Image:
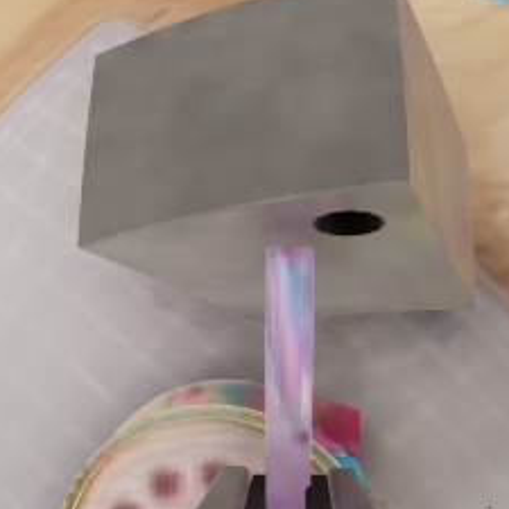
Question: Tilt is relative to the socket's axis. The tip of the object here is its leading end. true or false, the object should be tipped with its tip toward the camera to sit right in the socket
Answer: false
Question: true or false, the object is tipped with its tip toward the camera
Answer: true
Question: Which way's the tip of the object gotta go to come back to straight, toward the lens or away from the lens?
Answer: Away
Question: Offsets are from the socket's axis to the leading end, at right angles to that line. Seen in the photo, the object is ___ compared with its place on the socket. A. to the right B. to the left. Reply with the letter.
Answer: B
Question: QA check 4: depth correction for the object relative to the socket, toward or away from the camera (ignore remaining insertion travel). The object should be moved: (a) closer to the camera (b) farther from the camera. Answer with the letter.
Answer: a
